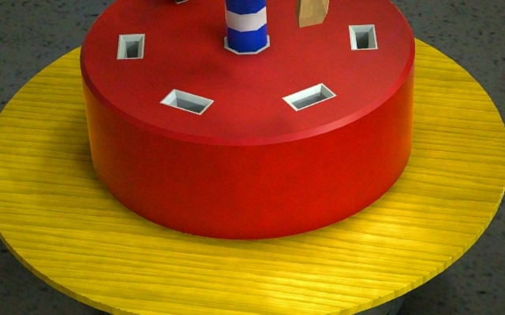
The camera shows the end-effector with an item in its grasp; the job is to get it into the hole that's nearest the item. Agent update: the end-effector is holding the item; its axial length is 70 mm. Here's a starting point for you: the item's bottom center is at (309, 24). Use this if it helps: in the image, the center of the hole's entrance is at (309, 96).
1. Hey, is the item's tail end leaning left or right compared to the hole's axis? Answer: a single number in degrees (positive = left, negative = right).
-6.4
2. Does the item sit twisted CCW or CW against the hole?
It sits twisted 7.1° CW.
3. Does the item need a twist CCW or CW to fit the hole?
It needs a 7.1° twist CCW.
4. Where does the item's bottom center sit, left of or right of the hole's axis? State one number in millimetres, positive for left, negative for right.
-0.6
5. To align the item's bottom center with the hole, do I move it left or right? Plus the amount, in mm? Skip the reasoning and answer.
0.6 mm left
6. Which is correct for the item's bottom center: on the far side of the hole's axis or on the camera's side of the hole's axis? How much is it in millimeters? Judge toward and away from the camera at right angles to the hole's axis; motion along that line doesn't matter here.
0.4 mm to the far side
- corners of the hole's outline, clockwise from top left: (286, 98), (320, 85), (331, 95), (297, 108)
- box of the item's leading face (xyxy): [296, 20, 323, 28]
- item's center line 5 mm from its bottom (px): (311, 10)
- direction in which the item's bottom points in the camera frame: [-0.07, 0.76, 0.64]
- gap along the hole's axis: 24.8 mm
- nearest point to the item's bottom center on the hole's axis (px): (307, 25)
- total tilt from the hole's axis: 7.0°
